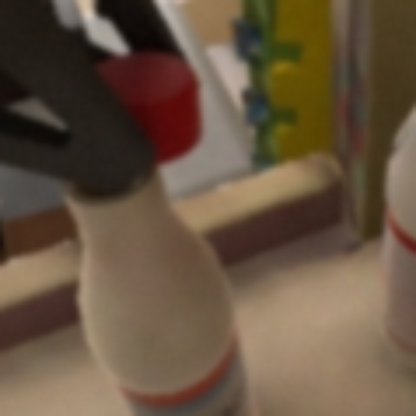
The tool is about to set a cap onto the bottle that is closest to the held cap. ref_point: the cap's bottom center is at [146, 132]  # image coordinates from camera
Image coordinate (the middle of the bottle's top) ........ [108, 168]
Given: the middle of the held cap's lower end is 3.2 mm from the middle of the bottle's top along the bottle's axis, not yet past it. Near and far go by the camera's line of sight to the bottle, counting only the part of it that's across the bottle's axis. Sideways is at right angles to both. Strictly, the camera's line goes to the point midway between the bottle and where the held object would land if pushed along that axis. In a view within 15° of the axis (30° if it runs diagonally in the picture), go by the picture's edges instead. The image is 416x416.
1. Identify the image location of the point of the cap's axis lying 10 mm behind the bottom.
[141, 94]
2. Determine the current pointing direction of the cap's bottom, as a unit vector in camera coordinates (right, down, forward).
[-0.01, 0.82, 0.57]
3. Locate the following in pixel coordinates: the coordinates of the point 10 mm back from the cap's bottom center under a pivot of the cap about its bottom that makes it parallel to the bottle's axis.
[136, 98]
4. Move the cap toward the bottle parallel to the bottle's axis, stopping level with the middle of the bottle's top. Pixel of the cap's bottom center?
[149, 143]
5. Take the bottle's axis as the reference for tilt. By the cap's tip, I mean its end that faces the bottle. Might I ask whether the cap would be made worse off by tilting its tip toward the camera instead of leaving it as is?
Yes
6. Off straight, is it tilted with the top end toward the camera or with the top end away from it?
Top away
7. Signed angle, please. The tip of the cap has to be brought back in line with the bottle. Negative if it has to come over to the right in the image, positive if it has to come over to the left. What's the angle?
-8°
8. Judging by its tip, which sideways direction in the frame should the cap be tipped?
Right
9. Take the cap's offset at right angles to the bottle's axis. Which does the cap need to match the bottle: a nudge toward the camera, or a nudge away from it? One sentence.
It needs a nudge toward the camera.
